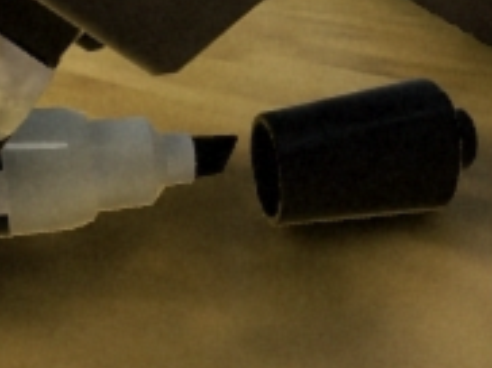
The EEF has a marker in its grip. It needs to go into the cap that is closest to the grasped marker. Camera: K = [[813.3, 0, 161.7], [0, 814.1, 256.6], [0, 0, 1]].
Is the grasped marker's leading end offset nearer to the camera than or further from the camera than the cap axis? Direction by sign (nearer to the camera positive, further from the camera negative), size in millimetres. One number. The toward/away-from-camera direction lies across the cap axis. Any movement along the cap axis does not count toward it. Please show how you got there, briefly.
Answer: Leading end at [237, 146], cap at [265, 170]
Gap along the axis ≈ 2.8 mm
Pushed straight in, it lands at [256, 143]
Its miss has a component of 5.0 px further from the camera
Scale that way ≈ 1.84 px/mm
Offset = 5.0 / 1.84 = 2.7 mm
So: -2.7
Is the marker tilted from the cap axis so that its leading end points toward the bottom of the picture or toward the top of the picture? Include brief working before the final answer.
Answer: Leading end at [237, 146]
20 mm back along its center line: [93, 159]
If it were straight, that would be at [94, 169]
The difference has a component of 9.5 px toward the top of the picture
At about 7.46 px/mm, that's 9.5 / 7.46 = 1.3 mm
Its tail end leans asin(1.3 / 20) = 4° that way, so its leading end points toward the bottom of the picture
So: Down
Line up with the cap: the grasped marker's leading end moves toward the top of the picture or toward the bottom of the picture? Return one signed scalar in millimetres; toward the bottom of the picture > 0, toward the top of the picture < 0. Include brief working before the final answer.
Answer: Leading end at [237, 146], cap at [265, 170]
Gap along the axis ≈ 2.8 mm
Pushed straight in, it lands at [256, 143]
Its miss has a component of 28.0 px toward the top of the picture
Scale that way ≈ 7.31 px/mm
Offset = 28.0 / 7.31 = 3.8 mm
So: 3.8
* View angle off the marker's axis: 74°
